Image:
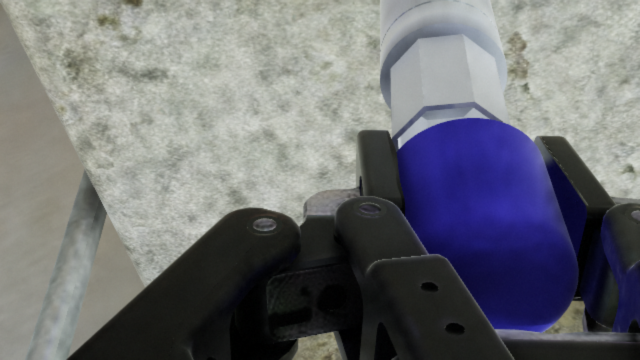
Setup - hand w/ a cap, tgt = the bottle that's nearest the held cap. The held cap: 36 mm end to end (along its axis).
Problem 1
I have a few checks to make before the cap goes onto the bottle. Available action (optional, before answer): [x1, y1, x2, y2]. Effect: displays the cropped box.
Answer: [300, 40, 620, 360]
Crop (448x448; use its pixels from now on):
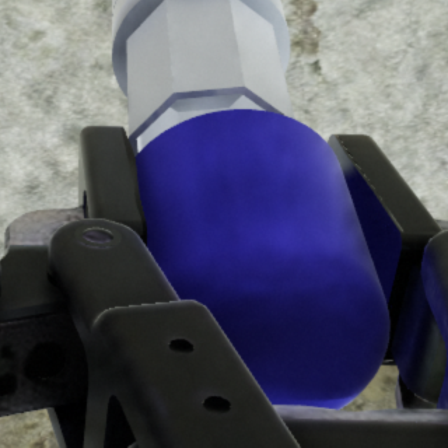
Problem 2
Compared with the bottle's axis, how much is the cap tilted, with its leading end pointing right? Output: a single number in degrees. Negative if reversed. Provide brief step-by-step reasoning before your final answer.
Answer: Leading end at (229, 201)
30 mm back along its center line: (258, 340)
If it were straight, that would be at (249, 339)
The difference has a component of 8.8 px right
At about 7.36 px/mm, that's 8.8 / 7.36 = 1.2 mm
Its tail end leans asin(1.2 / 30) = 2° that way, so its leading end points left
Final answer: -2
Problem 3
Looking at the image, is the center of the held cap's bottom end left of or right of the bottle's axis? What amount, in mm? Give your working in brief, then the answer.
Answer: Leading end at (229, 201), bottle at (211, 156)
Gap along the axis ≈ 15.4 mm
Pushed straight on, it lands at (220, 143)
Its miss has a component of 10.8 px right
Scale that way ≈ 5.83 px/mm
Offset = 10.8 / 5.83 = 1.9 mm
Final answer: Right, 1.9 mm
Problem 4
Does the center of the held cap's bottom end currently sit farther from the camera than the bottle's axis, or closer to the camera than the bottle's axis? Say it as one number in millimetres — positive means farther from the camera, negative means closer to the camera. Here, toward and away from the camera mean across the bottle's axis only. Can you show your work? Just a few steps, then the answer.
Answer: Leading end at (229, 201), bottle at (211, 156)
Gap along the axis ≈ 15.4 mm
Pushed straight on, it lands at (220, 143)
Its miss has a component of 11.5 px closer to the camera
Scale that way ≈ 4.55 px/mm
Offset = 11.5 / 4.55 = 2.5 mm
Final answer: -2.5
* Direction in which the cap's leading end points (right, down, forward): [0.02, -0.64, 0.77]
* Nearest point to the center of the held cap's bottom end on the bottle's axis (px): (219, 214)
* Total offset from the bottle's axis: 3.1 mm
